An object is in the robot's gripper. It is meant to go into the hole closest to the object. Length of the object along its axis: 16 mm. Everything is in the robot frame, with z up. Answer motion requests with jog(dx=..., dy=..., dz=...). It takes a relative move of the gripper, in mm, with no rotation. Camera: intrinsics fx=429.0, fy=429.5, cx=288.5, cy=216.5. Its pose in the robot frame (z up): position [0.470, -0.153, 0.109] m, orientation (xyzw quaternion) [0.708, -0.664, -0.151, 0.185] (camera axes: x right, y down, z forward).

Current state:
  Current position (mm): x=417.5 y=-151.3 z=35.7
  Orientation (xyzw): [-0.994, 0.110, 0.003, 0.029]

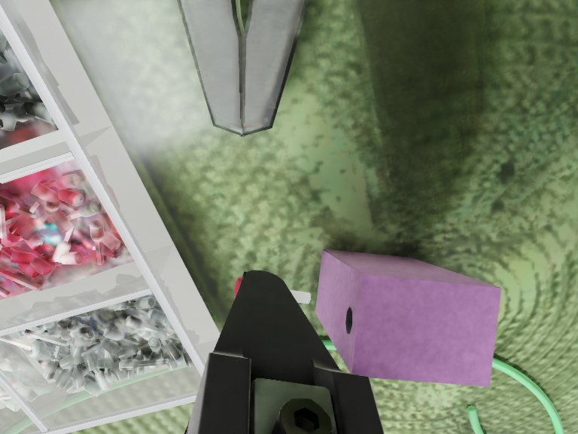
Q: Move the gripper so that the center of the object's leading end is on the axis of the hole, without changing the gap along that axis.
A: jog(dx=-1.5, dy=0.1, dz=3.9)
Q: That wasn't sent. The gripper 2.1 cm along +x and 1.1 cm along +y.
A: jog(dx=21.0, dy=11.0, dz=0.0)
